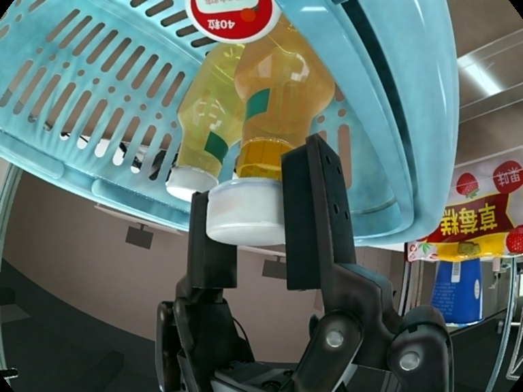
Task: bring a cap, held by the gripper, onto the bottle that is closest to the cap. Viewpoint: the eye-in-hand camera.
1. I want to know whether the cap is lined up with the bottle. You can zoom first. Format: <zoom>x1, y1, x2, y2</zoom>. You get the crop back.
<zoom>130, 60, 350, 280</zoom>
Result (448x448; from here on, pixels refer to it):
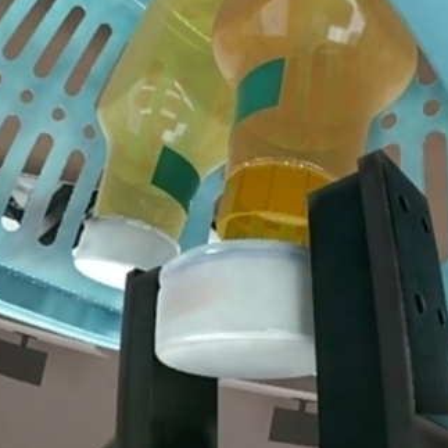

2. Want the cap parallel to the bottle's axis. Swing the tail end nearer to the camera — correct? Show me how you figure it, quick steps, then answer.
If it were straight, the cap would be seen about 73° from end-on
It's seen about 67° from end-on
Its tail end leans 73 - 67 = 6° nearer to the camera, so its leading end points further from the camera
Final answer: no

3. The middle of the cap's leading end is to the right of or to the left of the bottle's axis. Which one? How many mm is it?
left, 4.1 mm

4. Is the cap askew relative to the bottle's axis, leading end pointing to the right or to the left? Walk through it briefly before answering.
Leading end at [253, 282]
10 mm back along its center line: [253, 328]
If it were straight, that would be at [244, 329]
The difference has a component of 8.6 px to the right
At about 4.98 px/mm, that's 8.6 / 4.98 = 1.7 mm
Its tail end leans asin(1.7 / 10) = 10° that way, so its leading end points to the left
Final answer: left

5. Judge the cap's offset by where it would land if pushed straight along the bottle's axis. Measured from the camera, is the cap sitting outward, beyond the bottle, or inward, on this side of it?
Inward

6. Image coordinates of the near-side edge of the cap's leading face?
[257, 237]

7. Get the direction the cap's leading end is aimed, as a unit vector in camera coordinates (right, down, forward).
[-0.01, -0.92, 0.40]

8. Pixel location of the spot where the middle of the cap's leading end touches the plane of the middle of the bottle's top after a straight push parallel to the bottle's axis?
[267, 213]
